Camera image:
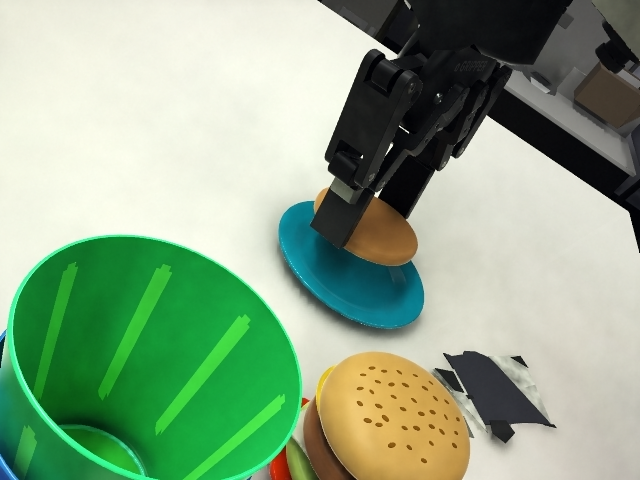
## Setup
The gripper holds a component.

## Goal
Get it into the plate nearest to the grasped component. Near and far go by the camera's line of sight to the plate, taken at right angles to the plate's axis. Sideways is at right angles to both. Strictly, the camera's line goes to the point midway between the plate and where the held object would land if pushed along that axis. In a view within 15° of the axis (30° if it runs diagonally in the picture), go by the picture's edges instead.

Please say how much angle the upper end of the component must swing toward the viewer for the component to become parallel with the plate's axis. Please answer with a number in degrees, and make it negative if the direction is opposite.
4

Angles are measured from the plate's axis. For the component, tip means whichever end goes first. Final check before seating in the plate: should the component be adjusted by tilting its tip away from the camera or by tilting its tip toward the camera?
It should be adjusted by tilting its tip 4° away from the camera.

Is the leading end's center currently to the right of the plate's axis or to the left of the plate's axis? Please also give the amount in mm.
Left, 6.4 mm

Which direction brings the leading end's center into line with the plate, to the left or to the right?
Right

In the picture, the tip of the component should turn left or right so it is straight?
left

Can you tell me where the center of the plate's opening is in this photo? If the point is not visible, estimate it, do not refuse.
x=354, y=259

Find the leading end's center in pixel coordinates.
x=362, y=231

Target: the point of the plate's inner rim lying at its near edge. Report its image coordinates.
x=327, y=295

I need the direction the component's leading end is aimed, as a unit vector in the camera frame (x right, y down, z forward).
[-0.44, 0.76, 0.48]

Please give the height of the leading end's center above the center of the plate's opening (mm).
18.6 mm

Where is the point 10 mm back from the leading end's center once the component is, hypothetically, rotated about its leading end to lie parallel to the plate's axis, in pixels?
x=371, y=219

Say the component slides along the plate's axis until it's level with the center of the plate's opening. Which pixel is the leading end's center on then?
x=346, y=252
